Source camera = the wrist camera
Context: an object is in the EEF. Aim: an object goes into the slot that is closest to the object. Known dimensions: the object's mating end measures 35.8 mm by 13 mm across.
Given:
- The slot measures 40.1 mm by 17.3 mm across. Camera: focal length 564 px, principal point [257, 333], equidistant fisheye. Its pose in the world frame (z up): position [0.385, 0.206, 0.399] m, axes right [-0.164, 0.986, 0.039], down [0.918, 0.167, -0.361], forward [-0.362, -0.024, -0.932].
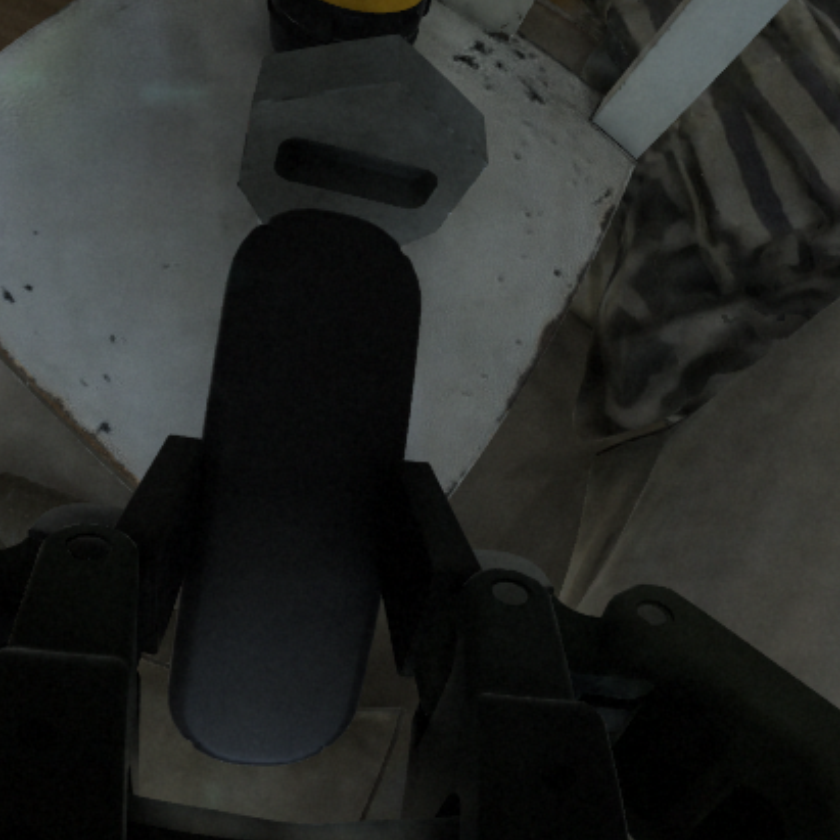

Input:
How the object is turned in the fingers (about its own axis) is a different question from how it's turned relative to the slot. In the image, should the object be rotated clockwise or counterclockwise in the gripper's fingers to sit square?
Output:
counterclockwise

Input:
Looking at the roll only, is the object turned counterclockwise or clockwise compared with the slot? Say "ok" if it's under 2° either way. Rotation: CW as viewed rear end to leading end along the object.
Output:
clockwise

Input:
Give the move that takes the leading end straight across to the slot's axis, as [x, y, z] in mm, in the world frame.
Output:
[0.0, 5.5, -14.2]

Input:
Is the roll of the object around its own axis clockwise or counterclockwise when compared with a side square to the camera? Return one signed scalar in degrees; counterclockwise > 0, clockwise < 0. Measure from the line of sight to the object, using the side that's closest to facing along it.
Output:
-13.6

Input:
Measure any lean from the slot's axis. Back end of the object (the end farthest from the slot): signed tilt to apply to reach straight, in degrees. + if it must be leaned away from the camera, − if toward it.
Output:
-12.7°

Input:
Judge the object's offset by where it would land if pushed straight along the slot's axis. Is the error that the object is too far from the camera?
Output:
No

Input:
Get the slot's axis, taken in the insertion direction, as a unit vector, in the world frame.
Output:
[-1.00, 0.00, 0.00]

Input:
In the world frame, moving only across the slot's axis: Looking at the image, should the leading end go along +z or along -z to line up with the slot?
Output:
-z

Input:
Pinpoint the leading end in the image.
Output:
[333, 217]

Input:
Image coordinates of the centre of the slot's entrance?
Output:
[355, 174]

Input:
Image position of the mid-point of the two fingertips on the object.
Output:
[293, 496]

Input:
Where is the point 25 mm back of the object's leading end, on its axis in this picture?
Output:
[318, 338]

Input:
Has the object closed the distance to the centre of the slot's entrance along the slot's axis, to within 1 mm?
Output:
no

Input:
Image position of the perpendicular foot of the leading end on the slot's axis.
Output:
[347, 255]

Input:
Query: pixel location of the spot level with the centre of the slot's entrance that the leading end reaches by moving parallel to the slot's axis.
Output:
[343, 132]
